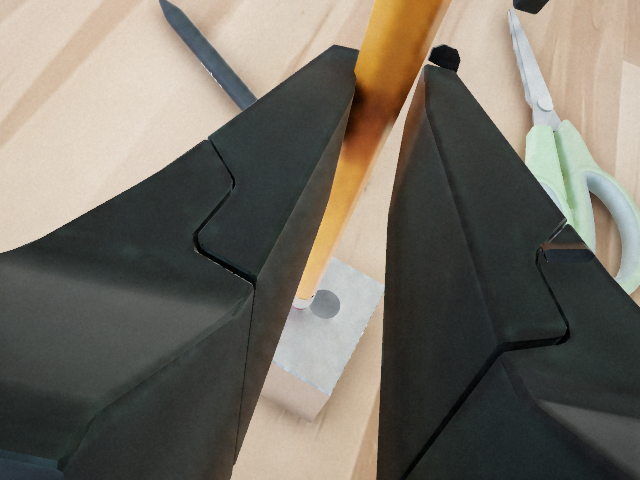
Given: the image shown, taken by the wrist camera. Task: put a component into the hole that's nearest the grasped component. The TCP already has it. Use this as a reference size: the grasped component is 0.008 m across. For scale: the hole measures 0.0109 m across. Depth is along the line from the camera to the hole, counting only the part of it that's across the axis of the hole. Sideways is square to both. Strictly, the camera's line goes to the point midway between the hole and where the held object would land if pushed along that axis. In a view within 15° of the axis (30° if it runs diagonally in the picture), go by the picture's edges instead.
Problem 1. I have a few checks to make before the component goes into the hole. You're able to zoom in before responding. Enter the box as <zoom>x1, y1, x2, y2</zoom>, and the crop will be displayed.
<zoom>180, 190, 340, 350</zoom>
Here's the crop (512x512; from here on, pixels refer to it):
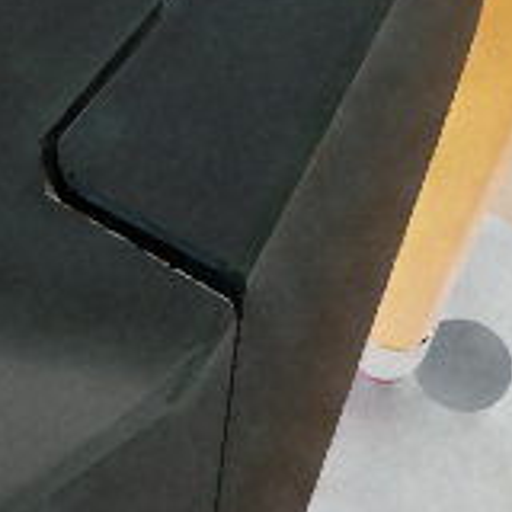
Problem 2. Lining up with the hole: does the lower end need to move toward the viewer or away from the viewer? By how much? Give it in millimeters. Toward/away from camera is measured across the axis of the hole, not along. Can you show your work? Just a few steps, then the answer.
Lower end at (382, 354), hole at (462, 364)
Gap along the axis ≈ 3.3 mm
Pushed straight in, it lands at (377, 367)
Its miss has a component of 38.4 px toward the viewer
Scale that way ≈ 8.39 px/mm
Offset = 38.4 / 8.39 = 4.6 mm
So: Away, 4.6 mm
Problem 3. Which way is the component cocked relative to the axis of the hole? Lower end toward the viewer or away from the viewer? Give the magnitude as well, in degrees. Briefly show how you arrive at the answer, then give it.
If it were straight, the component would be seen about 28° from end-on
It's seen about 13° from end-on
Its upper end leans 28 - 13 = 15° toward the viewer, so its lower end points away from the viewer
So: Away, 15°
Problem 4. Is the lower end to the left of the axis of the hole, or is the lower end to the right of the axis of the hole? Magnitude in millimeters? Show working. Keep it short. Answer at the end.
Lower end at (382, 354), hole at (462, 364)
Gap along the axis ≈ 3.3 mm
Pushed straight in, it lands at (377, 367)
Its miss has a component of 76.8 px to the left
Scale that way ≈ 9.47 px/mm
Offset = 76.8 / 9.47 = 8.1 mm
So: Left, 8.1 mm
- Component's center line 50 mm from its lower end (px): (434, 215)
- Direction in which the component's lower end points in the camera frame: [-0.11, 0.31, 0.94]
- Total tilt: 15°
